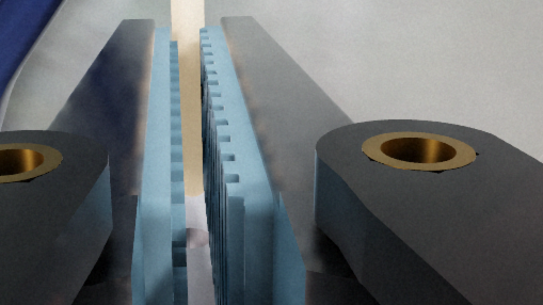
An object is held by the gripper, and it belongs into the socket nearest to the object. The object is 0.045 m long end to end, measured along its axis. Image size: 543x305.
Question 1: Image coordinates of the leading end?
(192, 193)
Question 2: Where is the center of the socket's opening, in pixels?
(189, 237)
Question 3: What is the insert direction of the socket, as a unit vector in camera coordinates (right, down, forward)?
[0.01, 0.93, 0.36]
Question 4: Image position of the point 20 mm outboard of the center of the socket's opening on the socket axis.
(188, 115)
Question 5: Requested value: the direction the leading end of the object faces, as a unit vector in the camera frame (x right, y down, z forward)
[0.03, 0.95, 0.30]
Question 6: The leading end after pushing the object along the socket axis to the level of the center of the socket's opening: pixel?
(192, 246)
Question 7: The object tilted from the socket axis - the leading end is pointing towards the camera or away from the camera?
Towards
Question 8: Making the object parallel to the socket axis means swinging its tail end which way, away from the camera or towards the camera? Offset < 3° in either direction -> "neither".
Towards
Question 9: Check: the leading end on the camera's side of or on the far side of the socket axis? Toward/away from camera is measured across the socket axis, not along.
Camera's side
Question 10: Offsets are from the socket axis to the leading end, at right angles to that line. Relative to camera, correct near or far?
Far
